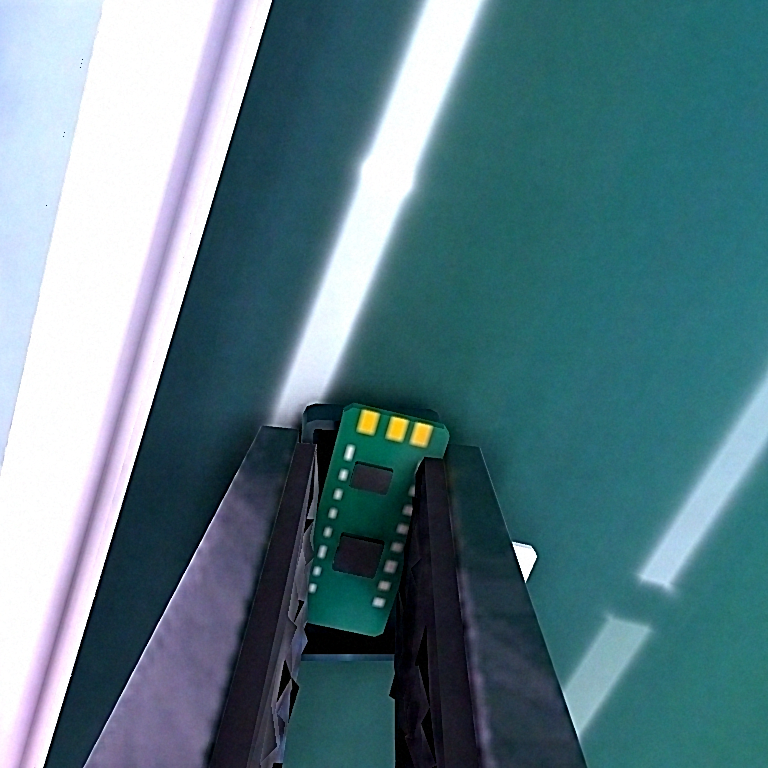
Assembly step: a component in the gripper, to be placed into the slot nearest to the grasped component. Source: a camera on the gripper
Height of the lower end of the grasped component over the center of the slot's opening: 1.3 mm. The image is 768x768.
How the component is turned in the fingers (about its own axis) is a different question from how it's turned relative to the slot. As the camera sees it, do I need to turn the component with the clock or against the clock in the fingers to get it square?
against
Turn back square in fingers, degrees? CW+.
-8°
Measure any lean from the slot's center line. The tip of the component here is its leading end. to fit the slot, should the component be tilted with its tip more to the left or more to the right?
left
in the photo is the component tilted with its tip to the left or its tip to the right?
right
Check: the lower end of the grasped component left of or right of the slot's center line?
Right
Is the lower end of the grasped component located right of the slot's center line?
Yes
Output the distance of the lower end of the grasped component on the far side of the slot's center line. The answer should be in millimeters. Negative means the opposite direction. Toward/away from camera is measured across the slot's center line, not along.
-4.5
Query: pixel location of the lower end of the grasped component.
(365,524)
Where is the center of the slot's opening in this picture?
(361,550)
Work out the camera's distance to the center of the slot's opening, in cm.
8.3 cm
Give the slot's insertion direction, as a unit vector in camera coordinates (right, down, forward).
[-0.12, -0.42, 0.90]
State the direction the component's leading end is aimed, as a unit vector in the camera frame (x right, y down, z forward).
[0.02, -0.42, 0.91]
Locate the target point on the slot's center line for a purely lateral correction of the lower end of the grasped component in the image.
(362,558)
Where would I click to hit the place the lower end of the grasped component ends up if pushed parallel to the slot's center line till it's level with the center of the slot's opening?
(364,517)
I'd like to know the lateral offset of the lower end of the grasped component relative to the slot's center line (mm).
4.5 mm
